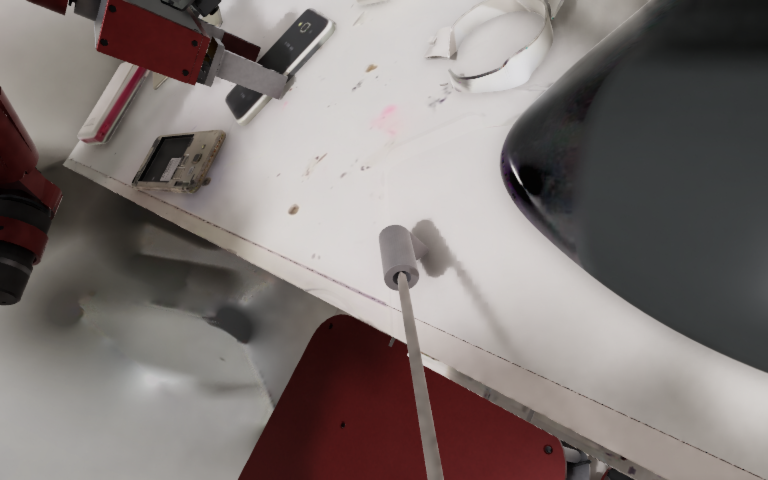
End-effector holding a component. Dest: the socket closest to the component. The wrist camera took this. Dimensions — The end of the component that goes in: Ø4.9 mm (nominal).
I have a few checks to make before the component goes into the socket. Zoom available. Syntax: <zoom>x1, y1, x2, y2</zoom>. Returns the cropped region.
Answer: <zoom>340, 210, 440, 310</zoom>
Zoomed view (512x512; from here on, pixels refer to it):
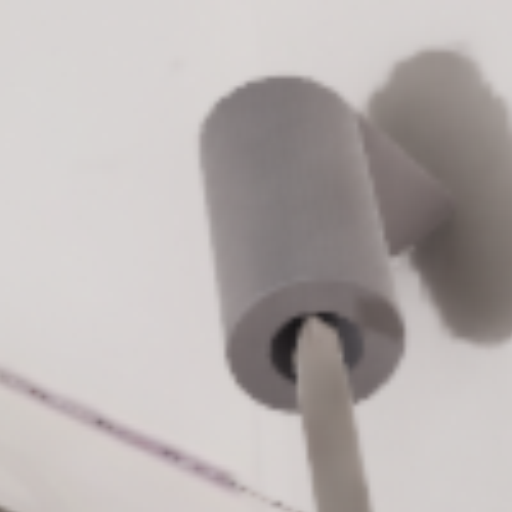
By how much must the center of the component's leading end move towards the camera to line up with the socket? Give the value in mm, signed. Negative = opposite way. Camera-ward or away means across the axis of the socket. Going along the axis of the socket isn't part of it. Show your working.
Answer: Leading end at [311, 317], socket at [316, 348]
Gap along the axis ≈ 5.8 mm
Pushed straight in, it lands at [304, 279]
Its miss has a component of 69.8 px towards the camera
Scale that way ≈ 7.58 px/mm
Offset = 69.8 / 7.58 = 9.2 mm
=> -9.2
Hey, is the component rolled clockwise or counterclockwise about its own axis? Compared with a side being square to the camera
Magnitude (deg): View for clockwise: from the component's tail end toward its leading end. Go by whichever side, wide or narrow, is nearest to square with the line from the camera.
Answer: Can't tell exactly from this view: somewhere between 30 degrees clockwise and 3 degrees counterclockwise. A closer look or another angle would help.
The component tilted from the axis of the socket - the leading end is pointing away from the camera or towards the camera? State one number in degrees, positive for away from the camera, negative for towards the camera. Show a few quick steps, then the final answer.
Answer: Leading end at [311, 317]
20 mm back along its center line: [334, 457]
If it were straight, that would be at [338, 463]
The difference has a component of 6.8 px towards the camera
At about 8.04 px/mm, that's 6.8 / 8.04 = 0.8 mm
Its tail end leans asin(0.8 / 20) = 2° that way, so its leading end points away from the camera
=> 2
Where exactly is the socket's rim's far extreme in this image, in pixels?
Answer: [322, 383]
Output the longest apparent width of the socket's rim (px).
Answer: 95 px
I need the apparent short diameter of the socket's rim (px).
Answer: 71 px
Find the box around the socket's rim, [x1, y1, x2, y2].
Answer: [269, 312, 363, 384]
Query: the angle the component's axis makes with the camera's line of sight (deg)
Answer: 39 degrees
